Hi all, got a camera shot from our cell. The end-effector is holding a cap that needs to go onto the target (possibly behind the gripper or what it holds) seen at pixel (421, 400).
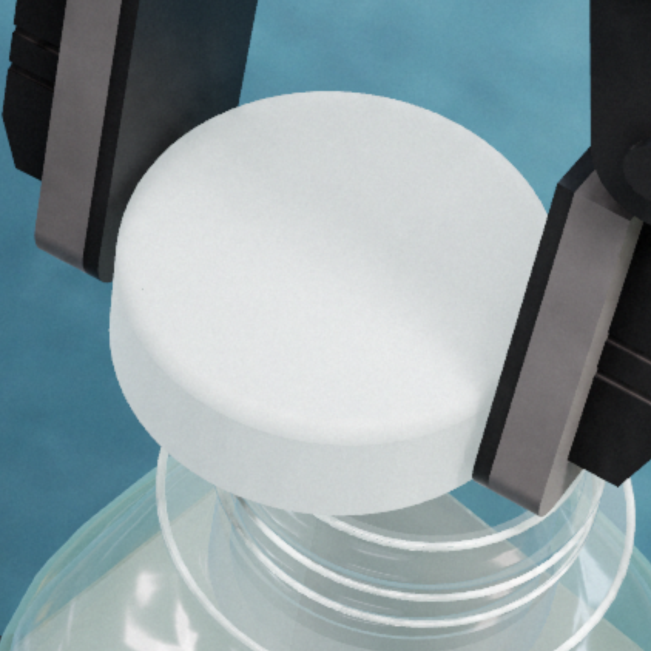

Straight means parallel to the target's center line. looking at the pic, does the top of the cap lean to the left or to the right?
left
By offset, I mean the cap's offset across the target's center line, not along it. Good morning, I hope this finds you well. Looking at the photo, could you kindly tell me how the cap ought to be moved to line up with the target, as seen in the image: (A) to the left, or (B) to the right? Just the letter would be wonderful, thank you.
B
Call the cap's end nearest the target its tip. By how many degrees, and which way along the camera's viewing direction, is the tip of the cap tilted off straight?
2° away from the camera
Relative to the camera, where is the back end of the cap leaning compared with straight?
Toward the camera
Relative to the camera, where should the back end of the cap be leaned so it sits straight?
Away from the camera
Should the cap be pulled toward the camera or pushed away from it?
pulled
